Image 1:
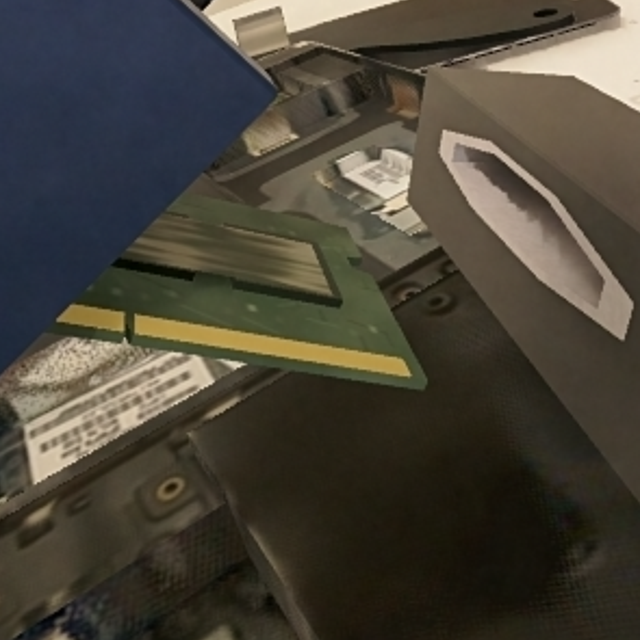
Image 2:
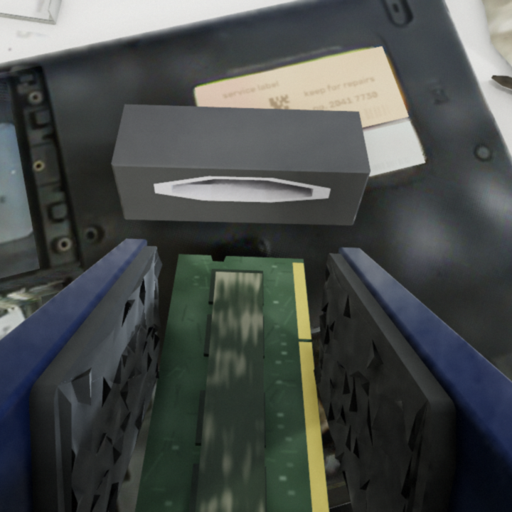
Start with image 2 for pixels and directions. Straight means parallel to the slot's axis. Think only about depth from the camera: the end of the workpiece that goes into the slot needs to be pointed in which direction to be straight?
Toward the camera
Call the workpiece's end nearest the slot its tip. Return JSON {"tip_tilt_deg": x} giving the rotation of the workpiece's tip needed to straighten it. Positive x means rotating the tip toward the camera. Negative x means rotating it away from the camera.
{"tip_tilt_deg": 12}
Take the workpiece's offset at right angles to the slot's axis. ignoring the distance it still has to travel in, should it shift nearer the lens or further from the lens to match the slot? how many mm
nearer the lens, 9.6 mm
